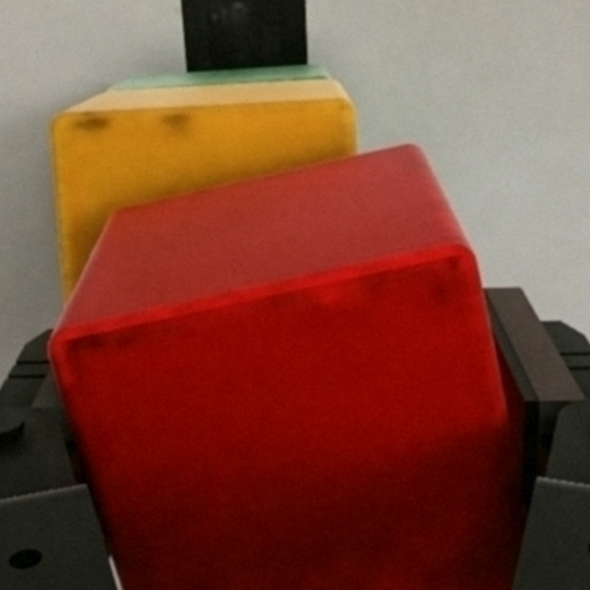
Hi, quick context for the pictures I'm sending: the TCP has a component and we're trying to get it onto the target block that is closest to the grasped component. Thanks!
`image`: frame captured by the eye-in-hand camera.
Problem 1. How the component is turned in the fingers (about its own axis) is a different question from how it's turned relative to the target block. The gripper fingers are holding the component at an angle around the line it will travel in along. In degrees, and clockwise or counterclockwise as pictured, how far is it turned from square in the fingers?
12 degrees, counterclockwise

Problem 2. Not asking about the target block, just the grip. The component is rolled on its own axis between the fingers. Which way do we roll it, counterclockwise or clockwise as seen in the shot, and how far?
Clockwise, 12°

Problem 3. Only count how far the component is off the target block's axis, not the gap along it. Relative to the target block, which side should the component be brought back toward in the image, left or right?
Left

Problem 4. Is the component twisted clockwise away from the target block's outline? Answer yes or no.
No

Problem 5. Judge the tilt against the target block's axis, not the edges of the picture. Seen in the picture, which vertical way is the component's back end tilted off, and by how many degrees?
Down, 7°

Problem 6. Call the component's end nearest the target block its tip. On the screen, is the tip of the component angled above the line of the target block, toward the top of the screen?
Yes

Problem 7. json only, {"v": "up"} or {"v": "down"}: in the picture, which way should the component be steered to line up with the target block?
{"v": "up"}

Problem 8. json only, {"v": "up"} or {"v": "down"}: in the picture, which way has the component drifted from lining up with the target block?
{"v": "down"}

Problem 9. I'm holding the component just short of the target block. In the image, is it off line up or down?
down
